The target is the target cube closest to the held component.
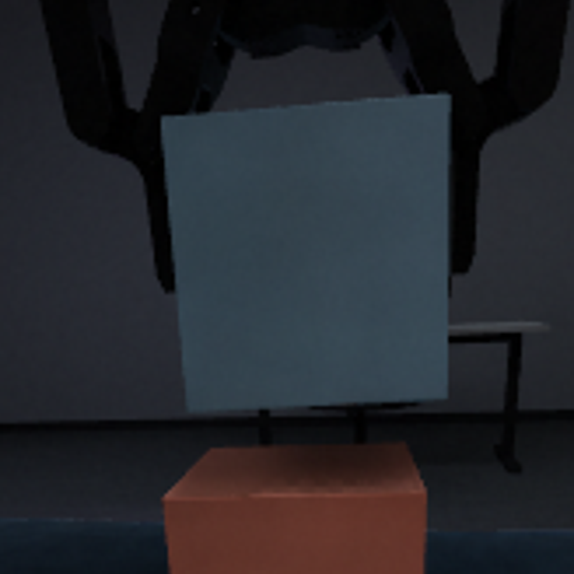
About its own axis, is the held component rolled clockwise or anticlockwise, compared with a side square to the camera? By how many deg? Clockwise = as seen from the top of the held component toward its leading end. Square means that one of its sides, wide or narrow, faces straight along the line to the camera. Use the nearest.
Clockwise, 1 degree
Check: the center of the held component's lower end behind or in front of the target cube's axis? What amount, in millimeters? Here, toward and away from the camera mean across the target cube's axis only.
Hard to tell from this view: somewhere between 2.0 mm behind and 23.0 mm behind. I'd look again from closer, or from another side.
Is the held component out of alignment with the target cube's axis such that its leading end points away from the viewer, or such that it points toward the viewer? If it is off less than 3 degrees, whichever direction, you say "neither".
Toward
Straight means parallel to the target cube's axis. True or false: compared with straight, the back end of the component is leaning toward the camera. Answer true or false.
false
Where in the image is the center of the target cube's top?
[300, 465]
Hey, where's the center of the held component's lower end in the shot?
[318, 405]
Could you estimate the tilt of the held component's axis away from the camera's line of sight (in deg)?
90 degrees
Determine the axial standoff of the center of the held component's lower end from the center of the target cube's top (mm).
16.2 mm
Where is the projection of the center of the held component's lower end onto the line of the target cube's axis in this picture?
[298, 412]
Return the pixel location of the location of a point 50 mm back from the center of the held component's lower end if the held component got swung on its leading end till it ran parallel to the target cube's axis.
[313, 227]
